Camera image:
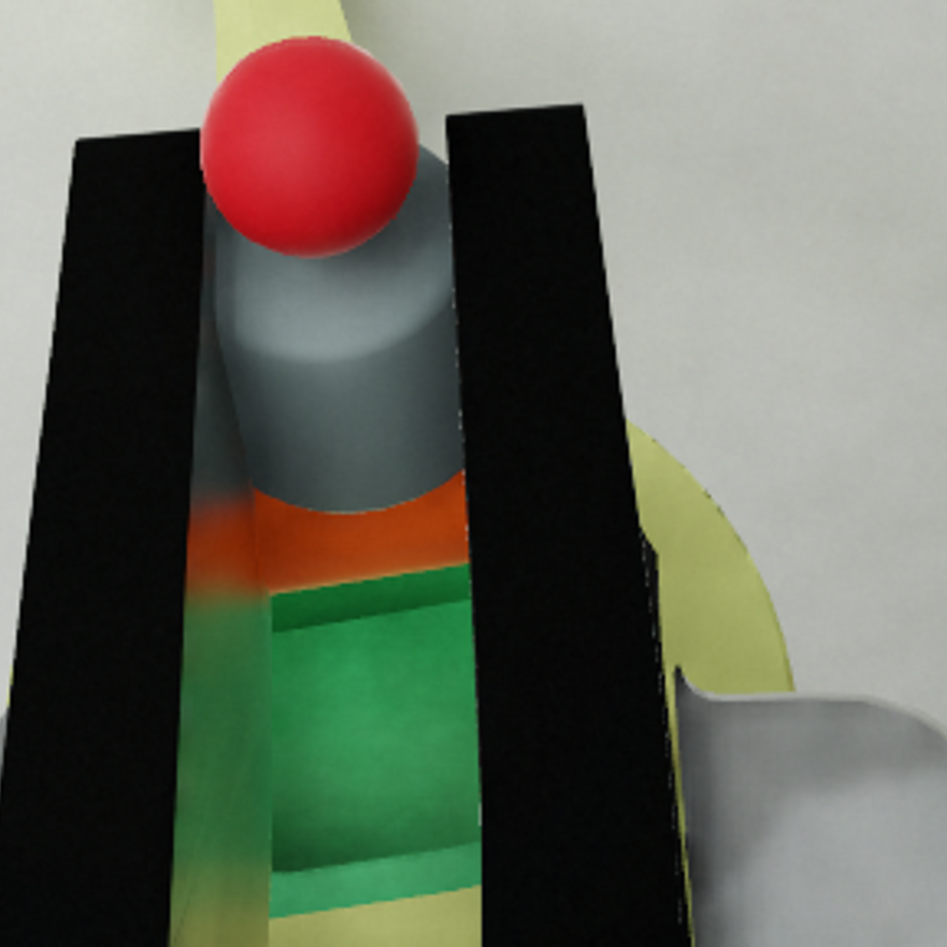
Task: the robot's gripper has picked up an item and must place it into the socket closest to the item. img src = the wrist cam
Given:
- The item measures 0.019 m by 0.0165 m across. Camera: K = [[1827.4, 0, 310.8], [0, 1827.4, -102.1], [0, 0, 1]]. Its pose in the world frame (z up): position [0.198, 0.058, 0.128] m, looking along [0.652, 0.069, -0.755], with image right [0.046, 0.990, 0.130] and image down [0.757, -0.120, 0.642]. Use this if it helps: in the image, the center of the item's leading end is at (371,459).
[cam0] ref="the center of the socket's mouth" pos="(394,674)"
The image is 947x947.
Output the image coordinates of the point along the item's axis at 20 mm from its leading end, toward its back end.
(325,227)
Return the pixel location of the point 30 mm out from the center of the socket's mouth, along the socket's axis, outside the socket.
(367,400)
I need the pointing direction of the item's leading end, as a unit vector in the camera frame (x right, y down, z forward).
[0.13, 0.75, 0.65]
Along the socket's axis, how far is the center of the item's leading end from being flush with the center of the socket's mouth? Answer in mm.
23.9 mm
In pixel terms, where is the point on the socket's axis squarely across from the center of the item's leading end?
(373,465)
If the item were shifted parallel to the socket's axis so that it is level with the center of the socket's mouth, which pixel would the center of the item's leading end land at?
(392,669)
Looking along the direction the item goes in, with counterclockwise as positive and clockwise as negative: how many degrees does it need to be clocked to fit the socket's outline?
2°
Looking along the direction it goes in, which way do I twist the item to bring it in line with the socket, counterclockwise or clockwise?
Twist it 2° counterclockwise.
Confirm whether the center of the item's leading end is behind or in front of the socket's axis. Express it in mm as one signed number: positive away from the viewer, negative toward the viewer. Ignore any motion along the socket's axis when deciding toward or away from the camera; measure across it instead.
+0.4
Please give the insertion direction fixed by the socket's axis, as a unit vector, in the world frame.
[1.00, 0.03, 0.00]
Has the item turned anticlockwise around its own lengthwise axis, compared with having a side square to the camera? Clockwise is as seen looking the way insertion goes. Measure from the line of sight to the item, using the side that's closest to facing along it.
No
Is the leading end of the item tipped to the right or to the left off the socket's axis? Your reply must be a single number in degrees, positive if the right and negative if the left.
+3
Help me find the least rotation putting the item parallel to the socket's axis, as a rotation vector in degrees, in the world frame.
[0, 0, -3]
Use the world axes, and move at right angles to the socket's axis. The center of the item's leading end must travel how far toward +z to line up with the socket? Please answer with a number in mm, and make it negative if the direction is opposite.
+0.4
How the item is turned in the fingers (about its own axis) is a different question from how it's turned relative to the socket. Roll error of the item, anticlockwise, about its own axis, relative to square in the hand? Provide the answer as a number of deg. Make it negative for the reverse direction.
+6
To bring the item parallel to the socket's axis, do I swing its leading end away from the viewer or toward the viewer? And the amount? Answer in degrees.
0°
